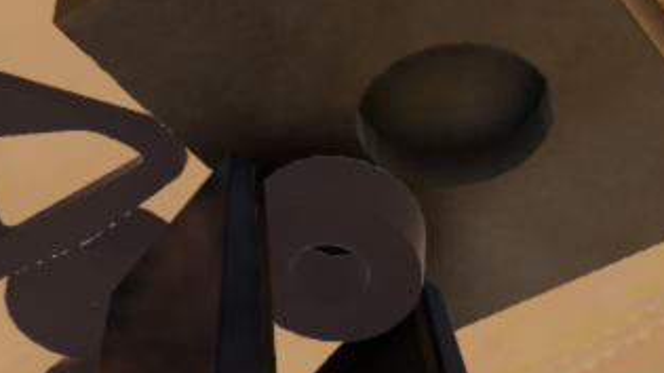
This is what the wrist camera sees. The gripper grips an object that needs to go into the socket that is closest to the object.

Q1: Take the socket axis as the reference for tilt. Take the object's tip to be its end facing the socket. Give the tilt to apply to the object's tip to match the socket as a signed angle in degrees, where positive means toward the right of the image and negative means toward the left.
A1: -6°
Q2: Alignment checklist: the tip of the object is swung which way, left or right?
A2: right
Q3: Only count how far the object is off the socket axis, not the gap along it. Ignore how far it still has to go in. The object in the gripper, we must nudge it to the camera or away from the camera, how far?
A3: To the camera, 13.6 mm.
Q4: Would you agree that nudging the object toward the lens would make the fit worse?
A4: No
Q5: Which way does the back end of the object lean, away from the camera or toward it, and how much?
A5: Toward the camera, 8 degrees.
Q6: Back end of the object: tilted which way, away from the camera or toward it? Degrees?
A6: Toward the camera, 8°
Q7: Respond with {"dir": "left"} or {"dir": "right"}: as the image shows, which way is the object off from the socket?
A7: {"dir": "left"}
